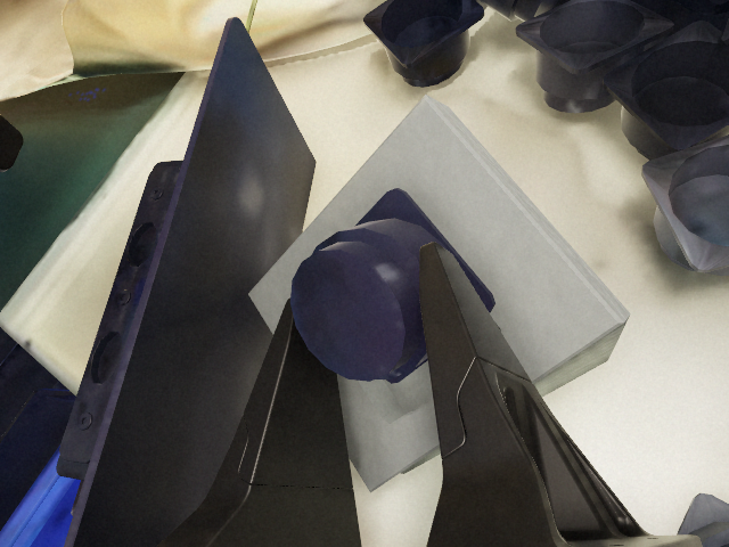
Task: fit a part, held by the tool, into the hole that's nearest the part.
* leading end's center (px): (396, 288)
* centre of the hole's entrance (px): (396, 320)
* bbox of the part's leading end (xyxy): [310, 182, 501, 385]
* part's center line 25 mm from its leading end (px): (352, 311)
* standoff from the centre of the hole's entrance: 4.8 mm
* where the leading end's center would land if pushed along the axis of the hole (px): (404, 287)
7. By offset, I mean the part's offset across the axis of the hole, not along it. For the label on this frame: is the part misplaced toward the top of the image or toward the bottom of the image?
Top
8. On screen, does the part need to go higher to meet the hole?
No
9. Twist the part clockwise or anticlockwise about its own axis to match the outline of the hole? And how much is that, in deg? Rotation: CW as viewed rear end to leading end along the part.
anticlockwise, 1 degree
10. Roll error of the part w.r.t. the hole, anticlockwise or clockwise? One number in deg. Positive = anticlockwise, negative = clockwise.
-1
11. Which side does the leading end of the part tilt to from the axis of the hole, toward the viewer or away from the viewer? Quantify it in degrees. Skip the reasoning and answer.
0 degrees
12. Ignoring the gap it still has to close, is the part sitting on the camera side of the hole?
Yes
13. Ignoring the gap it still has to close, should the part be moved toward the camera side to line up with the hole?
No
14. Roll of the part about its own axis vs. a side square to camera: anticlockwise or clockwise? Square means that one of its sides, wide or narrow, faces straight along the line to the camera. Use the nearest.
anticlockwise
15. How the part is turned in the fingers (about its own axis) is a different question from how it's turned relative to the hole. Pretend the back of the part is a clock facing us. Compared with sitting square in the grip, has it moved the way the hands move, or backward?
It has moved backward, 20°.
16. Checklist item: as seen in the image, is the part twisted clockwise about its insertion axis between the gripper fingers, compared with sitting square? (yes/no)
No
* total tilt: 9 degrees
